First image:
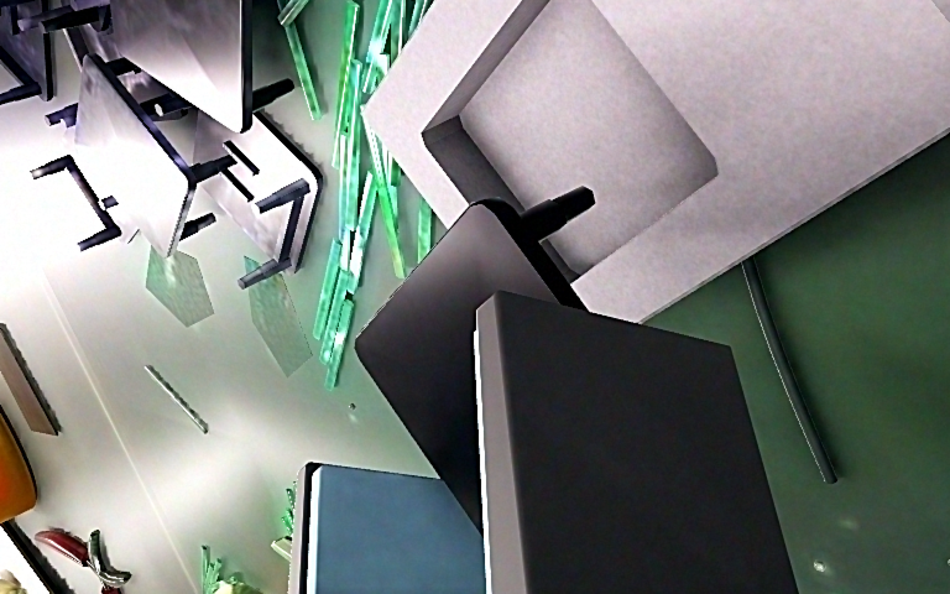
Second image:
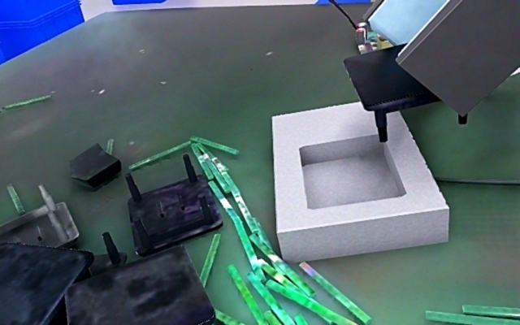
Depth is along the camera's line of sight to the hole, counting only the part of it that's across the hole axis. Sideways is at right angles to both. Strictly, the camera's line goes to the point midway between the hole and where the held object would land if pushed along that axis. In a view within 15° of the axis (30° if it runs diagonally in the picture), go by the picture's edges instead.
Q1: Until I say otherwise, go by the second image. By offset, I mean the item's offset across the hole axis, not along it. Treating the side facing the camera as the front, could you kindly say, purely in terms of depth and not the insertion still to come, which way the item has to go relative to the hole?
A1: Toward the front
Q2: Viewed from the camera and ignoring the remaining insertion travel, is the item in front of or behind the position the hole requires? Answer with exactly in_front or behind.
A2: behind
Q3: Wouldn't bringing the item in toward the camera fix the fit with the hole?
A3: Yes
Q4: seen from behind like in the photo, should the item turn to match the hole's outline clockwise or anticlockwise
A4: clockwise
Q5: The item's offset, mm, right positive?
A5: 25.4 mm
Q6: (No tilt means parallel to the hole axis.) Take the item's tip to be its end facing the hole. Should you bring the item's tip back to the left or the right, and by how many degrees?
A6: The left, 3°
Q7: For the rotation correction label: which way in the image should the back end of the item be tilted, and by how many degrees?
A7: Right, 3°
